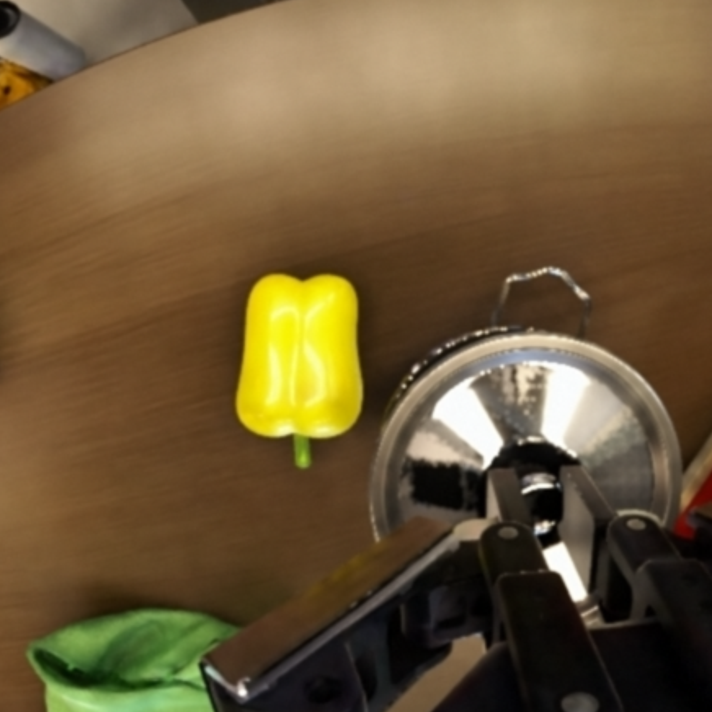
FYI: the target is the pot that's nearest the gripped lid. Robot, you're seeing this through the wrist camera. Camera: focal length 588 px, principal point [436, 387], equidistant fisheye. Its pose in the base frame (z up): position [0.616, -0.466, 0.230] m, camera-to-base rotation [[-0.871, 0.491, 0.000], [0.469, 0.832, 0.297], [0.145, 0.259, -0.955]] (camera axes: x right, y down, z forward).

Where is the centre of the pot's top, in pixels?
[508, 457]
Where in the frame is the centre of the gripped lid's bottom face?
[531, 494]
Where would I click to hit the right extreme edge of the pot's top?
[627, 448]
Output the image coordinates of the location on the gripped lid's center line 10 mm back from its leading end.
[537, 502]
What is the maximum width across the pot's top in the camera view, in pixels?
261
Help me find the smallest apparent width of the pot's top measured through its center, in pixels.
233
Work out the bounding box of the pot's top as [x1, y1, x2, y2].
[375, 326, 628, 570]
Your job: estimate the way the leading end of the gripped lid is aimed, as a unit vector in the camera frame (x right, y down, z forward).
[-0.02, -0.07, 1.00]
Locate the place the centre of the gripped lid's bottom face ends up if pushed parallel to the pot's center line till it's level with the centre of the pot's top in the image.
[496, 444]
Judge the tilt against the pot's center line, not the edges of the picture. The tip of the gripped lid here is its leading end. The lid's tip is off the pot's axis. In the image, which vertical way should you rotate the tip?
Up
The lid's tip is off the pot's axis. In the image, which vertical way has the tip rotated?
Down
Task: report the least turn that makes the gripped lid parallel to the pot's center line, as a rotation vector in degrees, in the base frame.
[-13, -1, 0]
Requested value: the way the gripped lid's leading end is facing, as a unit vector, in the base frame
[-0.02, 0.23, -0.97]
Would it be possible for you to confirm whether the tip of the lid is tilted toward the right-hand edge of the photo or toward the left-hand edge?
It is tilted toward the right-hand edge.
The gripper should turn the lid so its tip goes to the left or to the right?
So the tip goes to the left.
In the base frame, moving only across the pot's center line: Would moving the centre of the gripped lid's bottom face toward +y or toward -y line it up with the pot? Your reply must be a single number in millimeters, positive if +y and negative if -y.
+7.4
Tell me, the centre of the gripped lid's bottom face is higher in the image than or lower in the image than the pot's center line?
higher
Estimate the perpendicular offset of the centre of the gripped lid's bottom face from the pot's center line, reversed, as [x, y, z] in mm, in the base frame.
[-1.5, 7.4, 0.0]
